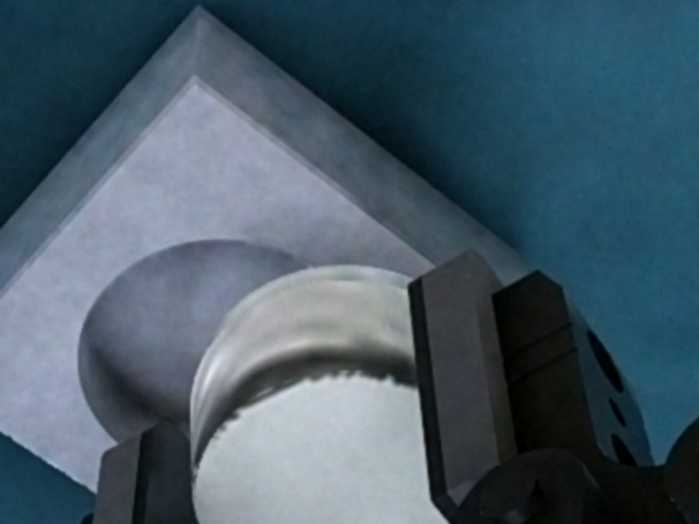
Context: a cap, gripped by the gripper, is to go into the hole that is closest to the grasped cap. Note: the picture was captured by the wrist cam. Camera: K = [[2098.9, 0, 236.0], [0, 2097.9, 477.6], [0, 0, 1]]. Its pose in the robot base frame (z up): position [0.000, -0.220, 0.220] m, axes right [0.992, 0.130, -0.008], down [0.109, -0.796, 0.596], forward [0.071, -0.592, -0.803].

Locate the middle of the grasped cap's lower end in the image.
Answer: (342, 386)
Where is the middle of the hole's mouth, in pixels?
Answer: (222, 365)
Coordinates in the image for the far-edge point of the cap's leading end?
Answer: (341, 501)
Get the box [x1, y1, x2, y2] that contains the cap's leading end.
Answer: [198, 263, 486, 500]
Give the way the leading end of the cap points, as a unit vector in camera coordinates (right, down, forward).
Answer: [0.02, -0.60, 0.80]
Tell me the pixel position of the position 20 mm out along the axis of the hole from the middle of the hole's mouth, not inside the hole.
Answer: (219, 468)
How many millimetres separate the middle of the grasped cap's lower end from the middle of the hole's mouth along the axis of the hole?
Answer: 21 mm
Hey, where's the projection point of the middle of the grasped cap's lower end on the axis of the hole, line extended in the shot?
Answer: (219, 473)
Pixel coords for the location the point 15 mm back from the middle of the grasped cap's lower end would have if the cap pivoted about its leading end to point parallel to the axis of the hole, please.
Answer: (347, 472)
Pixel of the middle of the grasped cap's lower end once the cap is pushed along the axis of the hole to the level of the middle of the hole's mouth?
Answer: (335, 281)
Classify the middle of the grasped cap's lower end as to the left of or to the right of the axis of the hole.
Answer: Right
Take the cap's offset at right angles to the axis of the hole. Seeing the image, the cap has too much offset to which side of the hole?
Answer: The right
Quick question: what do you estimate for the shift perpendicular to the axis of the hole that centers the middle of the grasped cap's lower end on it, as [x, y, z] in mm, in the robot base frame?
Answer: [-11.2, -12.8, 0.0]
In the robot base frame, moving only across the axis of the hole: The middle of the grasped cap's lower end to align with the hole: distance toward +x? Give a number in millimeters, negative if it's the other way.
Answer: -11
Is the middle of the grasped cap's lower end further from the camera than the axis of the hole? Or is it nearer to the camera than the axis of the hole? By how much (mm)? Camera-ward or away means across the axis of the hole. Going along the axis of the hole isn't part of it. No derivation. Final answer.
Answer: Nearer, 11 mm
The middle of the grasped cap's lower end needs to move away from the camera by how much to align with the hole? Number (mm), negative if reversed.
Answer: +11
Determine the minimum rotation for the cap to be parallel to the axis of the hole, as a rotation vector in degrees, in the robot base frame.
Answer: [0, 1, 0]
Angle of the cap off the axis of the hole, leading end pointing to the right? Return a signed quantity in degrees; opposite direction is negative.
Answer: +1
